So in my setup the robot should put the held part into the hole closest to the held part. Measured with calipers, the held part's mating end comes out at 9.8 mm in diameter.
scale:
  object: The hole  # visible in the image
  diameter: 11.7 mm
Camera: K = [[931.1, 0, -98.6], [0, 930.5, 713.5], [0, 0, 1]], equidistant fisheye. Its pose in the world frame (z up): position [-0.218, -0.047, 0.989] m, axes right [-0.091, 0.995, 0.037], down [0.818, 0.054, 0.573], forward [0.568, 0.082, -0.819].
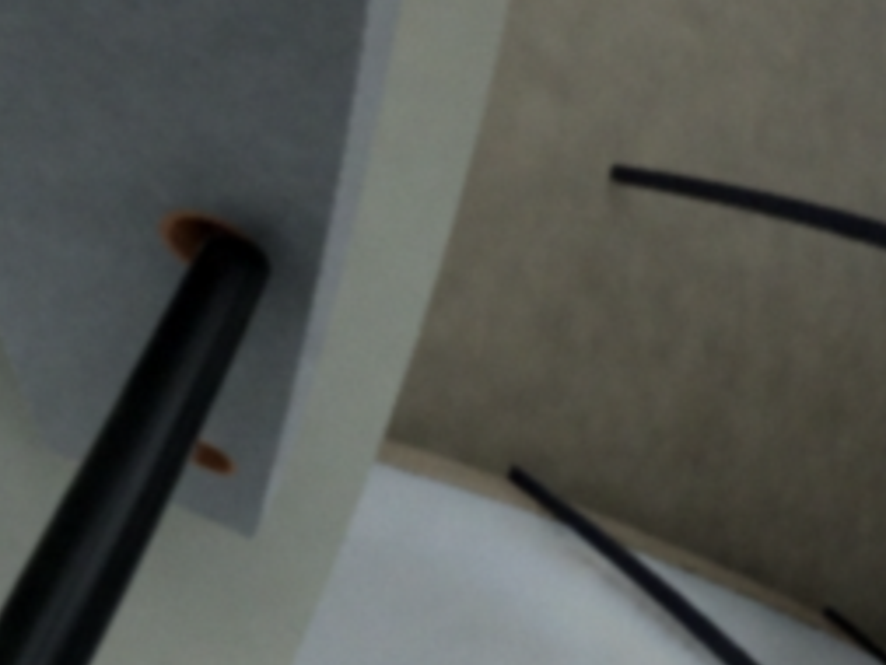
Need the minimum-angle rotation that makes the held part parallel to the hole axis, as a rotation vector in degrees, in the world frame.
[0, 0, 0]

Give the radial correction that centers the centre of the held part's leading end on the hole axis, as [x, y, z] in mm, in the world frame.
[1.2, -2.3, -4.1]

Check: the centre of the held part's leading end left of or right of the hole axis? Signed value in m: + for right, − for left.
0.0033

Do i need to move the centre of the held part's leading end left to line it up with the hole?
yes

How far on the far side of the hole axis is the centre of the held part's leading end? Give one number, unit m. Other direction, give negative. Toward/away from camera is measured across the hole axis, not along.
-0.0035

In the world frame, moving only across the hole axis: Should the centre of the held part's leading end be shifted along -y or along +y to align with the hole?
-y

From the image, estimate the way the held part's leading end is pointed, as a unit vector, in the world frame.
[-0.79, 0.41, -0.45]

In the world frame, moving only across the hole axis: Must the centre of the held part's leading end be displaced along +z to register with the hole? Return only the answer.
no

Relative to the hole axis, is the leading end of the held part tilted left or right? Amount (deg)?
right, 1 degree

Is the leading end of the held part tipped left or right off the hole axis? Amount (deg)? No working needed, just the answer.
right, 1 degree

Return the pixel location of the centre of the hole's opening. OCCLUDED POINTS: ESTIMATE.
(211, 248)

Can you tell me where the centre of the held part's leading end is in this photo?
(239, 252)

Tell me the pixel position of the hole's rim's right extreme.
(254, 269)

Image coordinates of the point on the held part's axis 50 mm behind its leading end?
(59, 611)

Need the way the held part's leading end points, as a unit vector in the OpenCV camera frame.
[0.47, -0.88, -0.05]

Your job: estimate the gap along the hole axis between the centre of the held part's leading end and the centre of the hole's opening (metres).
0.0010 m

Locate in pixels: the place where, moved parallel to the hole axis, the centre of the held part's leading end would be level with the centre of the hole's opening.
(242, 246)

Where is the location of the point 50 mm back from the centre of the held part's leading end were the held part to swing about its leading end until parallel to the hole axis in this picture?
(64, 613)

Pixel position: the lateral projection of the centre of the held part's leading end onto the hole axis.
(209, 253)

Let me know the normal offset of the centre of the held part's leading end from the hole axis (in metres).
0.0048 m
